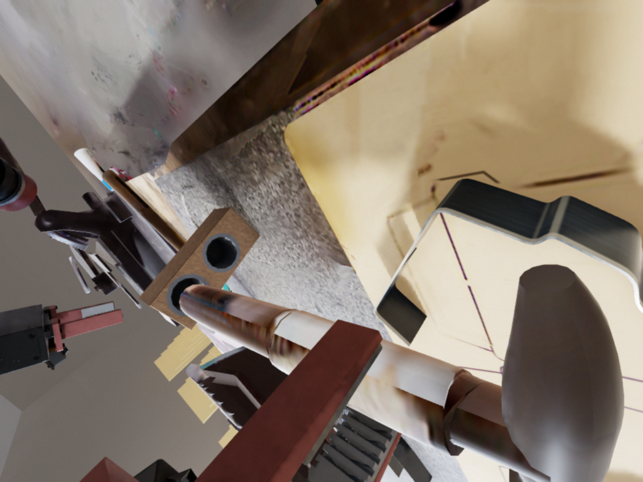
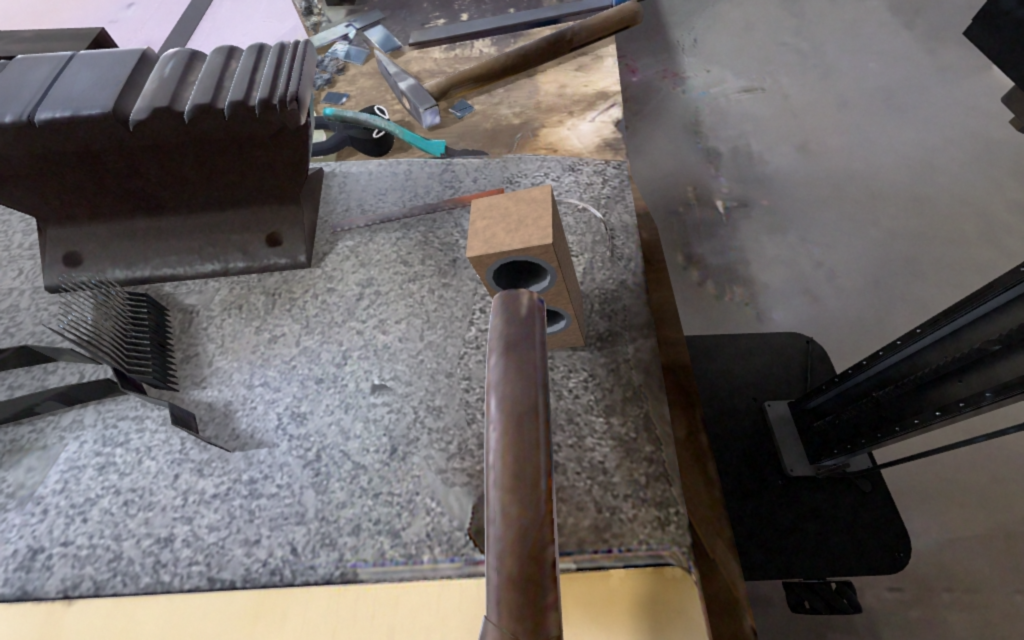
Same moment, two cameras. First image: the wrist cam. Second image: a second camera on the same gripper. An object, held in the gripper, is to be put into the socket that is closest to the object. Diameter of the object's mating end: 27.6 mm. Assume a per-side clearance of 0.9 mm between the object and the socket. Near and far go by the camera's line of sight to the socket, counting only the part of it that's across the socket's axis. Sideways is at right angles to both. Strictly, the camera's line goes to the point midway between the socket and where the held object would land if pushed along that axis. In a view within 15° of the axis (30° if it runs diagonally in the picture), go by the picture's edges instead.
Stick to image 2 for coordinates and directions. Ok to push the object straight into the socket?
No. Shift the object 1 mm to the right and 1 mm away from the viewer. Then slide it straight in.
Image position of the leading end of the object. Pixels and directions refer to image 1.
[195, 299]
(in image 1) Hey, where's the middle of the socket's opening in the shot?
[189, 294]
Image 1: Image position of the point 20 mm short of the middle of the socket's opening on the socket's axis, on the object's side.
[198, 298]
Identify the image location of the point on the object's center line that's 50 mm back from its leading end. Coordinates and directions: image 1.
[222, 311]
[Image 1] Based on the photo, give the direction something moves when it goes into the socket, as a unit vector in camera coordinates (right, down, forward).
[-0.67, -0.02, 0.74]
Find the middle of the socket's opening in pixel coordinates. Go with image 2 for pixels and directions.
[521, 277]
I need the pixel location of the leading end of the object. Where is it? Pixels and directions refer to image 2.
[518, 302]
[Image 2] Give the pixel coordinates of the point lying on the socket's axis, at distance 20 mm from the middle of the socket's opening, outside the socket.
[520, 311]
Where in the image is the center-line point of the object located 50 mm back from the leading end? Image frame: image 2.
[517, 402]
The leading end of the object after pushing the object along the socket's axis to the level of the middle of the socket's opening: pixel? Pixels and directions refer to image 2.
[519, 276]
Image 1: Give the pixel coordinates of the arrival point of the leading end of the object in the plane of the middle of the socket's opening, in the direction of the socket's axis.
[188, 296]
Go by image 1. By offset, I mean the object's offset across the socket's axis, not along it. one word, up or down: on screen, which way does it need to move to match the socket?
up
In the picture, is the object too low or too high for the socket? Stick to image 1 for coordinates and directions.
It's too low in the picture.
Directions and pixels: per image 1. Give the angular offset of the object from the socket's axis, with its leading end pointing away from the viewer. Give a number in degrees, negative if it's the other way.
0
